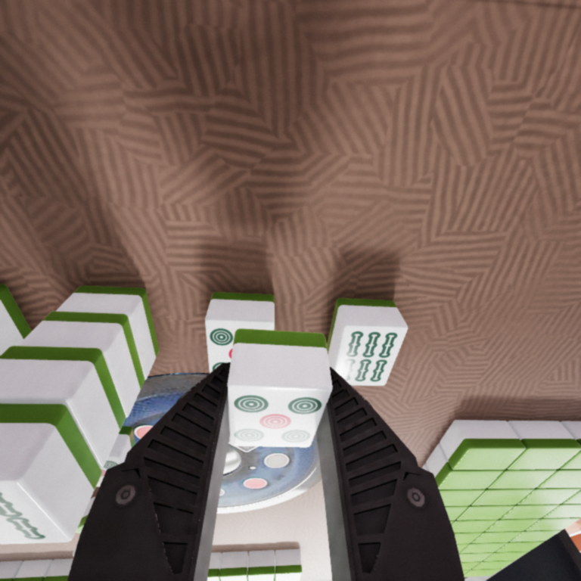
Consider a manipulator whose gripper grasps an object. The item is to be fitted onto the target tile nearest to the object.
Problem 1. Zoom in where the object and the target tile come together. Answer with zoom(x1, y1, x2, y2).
zoom(160, 180, 480, 500)
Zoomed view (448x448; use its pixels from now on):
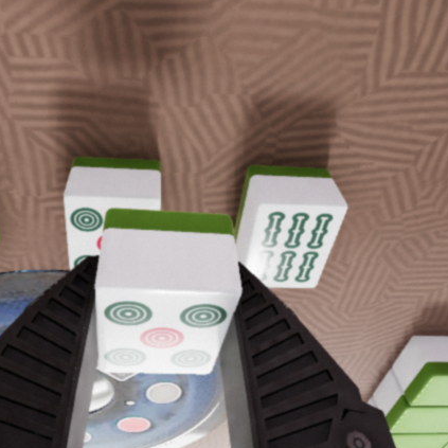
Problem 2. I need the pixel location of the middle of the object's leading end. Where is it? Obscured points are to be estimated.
(162, 260)
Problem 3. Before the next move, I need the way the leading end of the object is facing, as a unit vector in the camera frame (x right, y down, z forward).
[-0.03, -0.66, 0.76]
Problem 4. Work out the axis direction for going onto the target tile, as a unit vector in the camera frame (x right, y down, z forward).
[-0.05, -0.56, 0.83]
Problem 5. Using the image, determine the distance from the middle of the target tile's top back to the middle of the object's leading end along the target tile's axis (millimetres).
26.4
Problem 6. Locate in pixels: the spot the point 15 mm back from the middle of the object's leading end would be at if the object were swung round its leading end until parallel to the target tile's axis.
(163, 300)
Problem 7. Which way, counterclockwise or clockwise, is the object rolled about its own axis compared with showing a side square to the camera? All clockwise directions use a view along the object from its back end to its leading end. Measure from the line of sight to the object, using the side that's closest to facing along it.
clockwise
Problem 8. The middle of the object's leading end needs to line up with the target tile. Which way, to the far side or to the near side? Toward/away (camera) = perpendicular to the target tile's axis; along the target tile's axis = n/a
far side
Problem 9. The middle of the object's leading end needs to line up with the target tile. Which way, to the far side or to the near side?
far side
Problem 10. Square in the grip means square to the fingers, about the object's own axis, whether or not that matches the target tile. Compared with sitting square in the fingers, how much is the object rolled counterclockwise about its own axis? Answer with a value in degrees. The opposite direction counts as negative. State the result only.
-2
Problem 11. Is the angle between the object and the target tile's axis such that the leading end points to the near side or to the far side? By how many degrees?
7° to the near side
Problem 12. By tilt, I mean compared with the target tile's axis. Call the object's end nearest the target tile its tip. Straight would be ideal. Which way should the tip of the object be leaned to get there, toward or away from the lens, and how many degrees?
Away from the lens, 7°
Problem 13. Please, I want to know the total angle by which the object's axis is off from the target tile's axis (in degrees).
7
